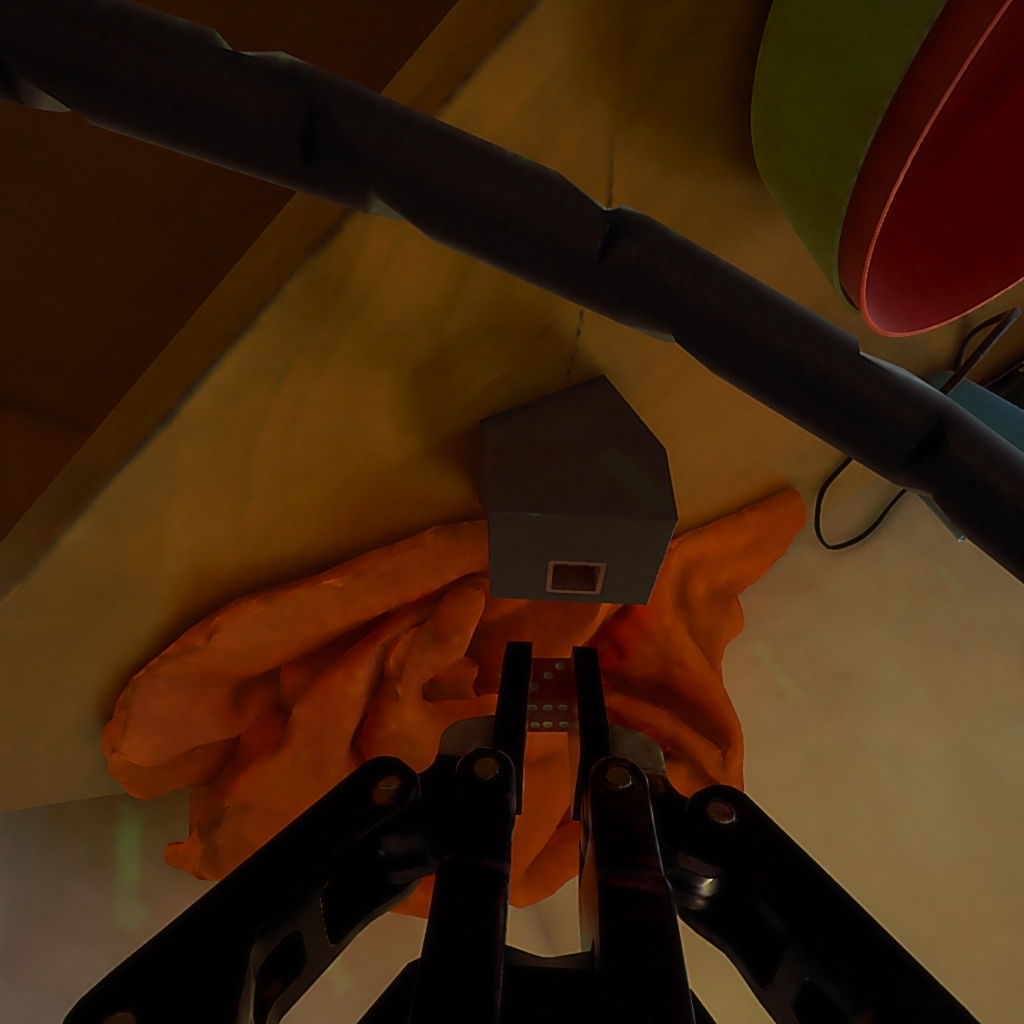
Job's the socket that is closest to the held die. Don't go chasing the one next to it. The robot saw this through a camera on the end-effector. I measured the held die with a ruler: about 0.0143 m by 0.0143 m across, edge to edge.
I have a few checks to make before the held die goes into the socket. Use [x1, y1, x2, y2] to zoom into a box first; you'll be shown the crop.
[420, 480, 680, 740]
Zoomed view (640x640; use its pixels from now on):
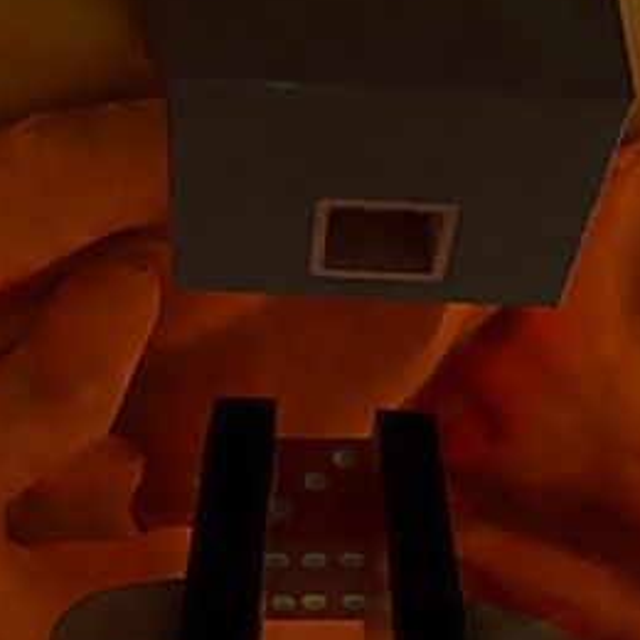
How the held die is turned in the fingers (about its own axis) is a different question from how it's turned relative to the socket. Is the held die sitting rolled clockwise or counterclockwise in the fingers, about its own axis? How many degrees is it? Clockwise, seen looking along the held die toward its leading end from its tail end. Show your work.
Across its leading end, its midline runs from [254, 477] to [379, 477]
Square in the fingers, that would run from [254, 473] to [378, 481]
So it's rolled about 6° counterclockwise
=> 6° counterclockwise
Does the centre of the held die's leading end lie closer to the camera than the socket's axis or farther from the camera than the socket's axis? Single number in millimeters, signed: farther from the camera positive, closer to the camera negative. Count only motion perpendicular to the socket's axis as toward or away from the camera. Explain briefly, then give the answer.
Leading end at [316, 477], socket at [382, 241]
Gap along the axis ≈ 34.4 mm
Pushed straight in, it lands at [318, 228]
Its miss has a component of 12.9 px closer to the camera
Scale that way ≈ 4.28 px/mm
Offset = 12.9 / 4.28 = 3.0 mm
=> -3.0
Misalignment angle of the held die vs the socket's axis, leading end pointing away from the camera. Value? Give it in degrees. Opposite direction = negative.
+15
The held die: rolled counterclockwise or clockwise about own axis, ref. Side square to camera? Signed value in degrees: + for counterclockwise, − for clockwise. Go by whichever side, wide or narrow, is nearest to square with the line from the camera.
+3
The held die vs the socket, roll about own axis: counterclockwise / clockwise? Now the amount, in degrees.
6° counterclockwise
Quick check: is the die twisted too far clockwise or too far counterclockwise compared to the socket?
counterclockwise
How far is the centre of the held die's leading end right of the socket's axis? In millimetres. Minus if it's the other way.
-8.3
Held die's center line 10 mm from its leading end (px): [316, 550]
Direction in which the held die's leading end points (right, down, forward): [0.06, -0.57, 0.82]
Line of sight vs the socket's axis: 56°
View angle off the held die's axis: 50°
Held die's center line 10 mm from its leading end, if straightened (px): [316, 562]
